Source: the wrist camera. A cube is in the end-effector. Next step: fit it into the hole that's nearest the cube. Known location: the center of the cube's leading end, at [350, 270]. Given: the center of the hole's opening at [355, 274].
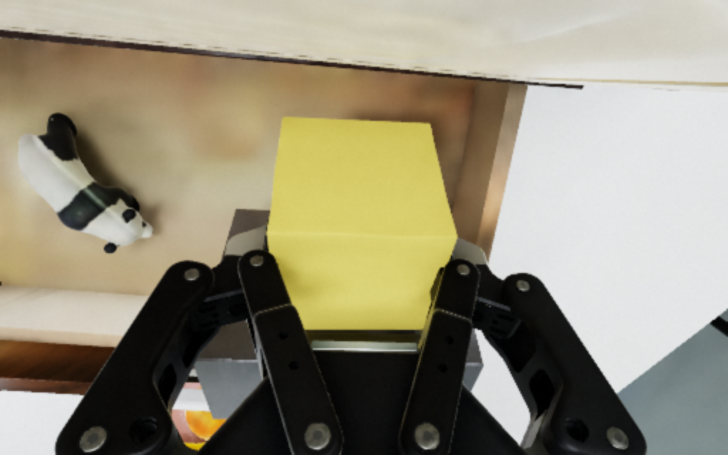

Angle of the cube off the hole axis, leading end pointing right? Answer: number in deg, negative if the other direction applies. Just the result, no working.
-0.8
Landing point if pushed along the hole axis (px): [349, 274]
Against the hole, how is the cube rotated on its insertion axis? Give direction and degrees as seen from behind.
Anticlockwise 1.5°
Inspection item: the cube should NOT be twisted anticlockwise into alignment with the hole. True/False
True
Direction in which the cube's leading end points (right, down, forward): [-0.08, 0.66, 0.74]
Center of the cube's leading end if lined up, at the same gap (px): [355, 270]
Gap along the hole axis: 2.9 mm
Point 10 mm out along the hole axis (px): [356, 260]
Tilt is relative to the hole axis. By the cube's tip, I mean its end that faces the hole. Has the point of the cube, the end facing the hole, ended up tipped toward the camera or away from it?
Away from it
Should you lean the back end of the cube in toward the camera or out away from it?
away
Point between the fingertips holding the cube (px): [355, 196]
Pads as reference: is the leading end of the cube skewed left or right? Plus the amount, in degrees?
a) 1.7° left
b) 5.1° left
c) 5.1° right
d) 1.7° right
d
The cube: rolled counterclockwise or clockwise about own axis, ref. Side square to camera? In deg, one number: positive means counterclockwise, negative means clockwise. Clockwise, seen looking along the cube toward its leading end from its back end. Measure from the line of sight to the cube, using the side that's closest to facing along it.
5.8
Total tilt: 5.4°
